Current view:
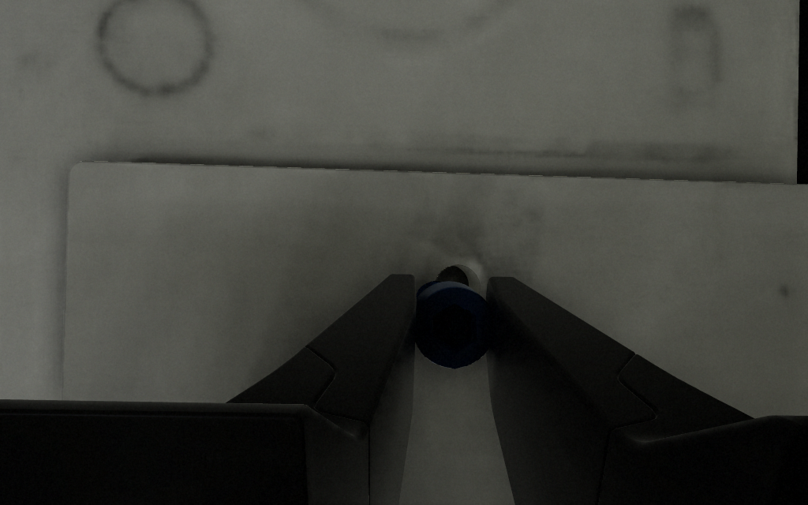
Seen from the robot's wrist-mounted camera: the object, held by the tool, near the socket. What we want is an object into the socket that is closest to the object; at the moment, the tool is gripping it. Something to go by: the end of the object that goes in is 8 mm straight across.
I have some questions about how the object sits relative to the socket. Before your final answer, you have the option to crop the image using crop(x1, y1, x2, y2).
crop(350, 230, 510, 390)
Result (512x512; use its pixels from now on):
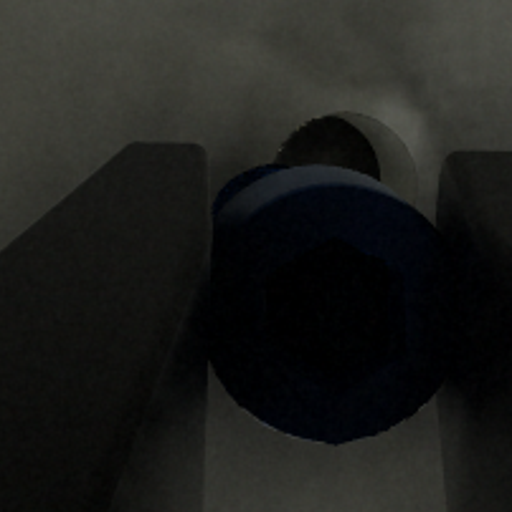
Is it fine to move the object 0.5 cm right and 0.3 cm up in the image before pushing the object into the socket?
No. Tilt the object's back end 5 degrees up in the image, pivoting on its leading end. Then make that move, and push it straight in.
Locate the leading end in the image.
x=272, y=229
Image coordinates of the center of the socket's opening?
x=344, y=186
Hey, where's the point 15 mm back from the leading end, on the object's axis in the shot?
x=302, y=270
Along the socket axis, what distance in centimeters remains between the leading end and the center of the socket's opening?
Unclear when looking along the axis: probably 0 to 1.1 cm. A side view would help.
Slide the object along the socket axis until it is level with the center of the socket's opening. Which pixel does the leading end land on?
x=269, y=228
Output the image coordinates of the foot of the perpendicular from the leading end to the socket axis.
x=348, y=187
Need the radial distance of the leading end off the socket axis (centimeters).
0.5
